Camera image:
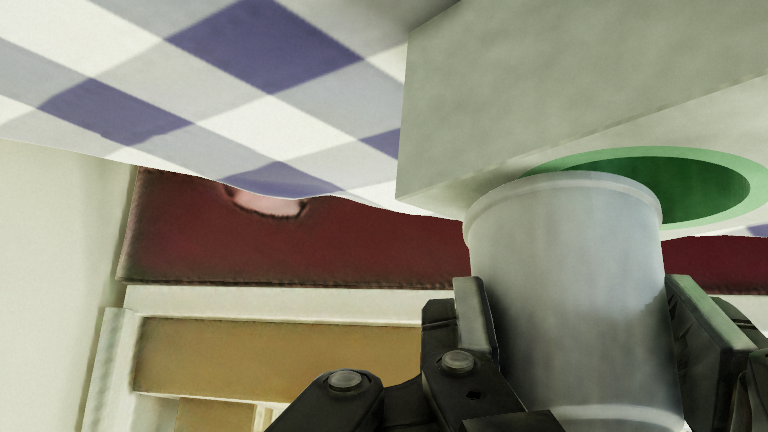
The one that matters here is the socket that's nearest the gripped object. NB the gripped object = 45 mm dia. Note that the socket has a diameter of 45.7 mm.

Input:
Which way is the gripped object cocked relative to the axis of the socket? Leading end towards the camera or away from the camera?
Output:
Away
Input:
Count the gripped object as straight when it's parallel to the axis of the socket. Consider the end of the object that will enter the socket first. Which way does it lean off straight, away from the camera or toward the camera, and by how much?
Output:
Away from the camera, 11°
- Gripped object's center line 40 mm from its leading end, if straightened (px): [556, 397]
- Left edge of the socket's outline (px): [533, 196]
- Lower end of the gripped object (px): [559, 221]
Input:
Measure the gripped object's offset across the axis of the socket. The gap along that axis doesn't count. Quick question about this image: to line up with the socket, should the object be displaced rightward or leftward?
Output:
It should be displaced rightward.
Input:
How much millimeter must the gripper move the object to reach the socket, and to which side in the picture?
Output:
17.1 mm to the right
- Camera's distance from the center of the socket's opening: 17.5 cm
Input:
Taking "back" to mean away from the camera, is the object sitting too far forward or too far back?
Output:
too far back
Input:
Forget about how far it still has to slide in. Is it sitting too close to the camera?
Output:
No
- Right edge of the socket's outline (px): [748, 194]
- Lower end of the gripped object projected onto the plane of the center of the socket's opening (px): [559, 201]
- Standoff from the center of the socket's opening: 5.0 mm
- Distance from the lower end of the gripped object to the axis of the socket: 17.6 mm
